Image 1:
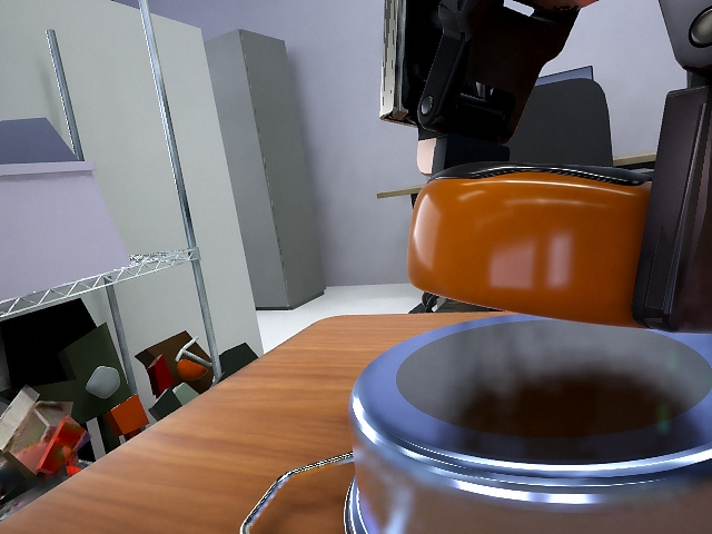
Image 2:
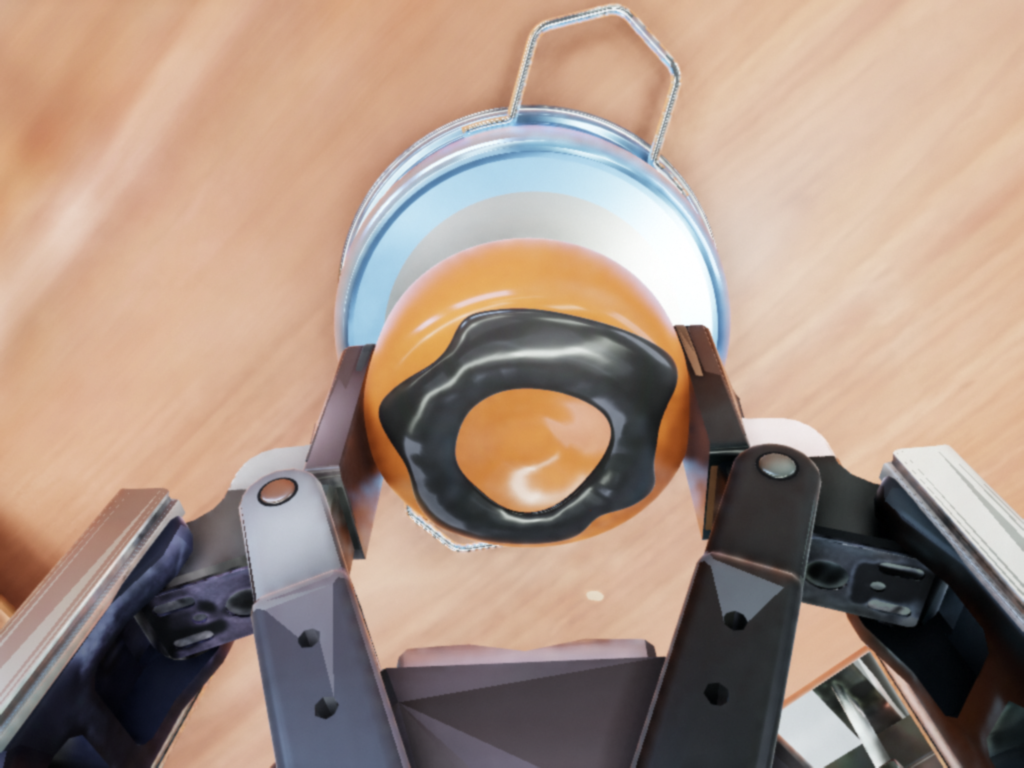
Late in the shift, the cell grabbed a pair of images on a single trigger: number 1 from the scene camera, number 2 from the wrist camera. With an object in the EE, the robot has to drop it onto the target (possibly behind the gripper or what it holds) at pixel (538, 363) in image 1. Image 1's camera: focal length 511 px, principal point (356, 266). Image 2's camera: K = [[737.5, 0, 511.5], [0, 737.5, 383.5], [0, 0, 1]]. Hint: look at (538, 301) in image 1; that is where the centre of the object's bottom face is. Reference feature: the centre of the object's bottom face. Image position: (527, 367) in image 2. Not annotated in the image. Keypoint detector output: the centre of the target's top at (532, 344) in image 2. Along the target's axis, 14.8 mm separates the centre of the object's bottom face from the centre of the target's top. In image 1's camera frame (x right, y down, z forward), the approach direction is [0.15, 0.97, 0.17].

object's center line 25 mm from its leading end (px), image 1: (554, 188)
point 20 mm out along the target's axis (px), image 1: (530, 278)
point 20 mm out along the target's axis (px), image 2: (535, 374)
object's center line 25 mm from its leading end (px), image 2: (528, 449)
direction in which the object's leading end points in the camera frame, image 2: [0.01, -0.59, 0.81]
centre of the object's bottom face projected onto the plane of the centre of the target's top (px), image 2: (526, 345)
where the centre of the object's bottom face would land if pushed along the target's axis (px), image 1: (544, 365)
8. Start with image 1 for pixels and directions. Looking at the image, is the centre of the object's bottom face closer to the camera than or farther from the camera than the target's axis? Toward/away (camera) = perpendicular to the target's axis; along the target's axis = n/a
closer
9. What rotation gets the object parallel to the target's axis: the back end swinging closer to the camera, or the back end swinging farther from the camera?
closer
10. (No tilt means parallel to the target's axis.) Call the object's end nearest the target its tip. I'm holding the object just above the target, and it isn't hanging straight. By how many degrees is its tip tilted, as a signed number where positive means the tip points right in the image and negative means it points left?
-13°
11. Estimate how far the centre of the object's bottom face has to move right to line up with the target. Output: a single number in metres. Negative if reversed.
-0.0011
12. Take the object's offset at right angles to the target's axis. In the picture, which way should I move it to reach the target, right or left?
left
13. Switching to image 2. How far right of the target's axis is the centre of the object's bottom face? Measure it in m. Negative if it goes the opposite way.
-0.0015
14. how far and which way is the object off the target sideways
1.5 mm left
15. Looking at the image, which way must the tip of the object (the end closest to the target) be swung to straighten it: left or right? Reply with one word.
left
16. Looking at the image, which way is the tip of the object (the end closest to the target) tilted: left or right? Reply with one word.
right
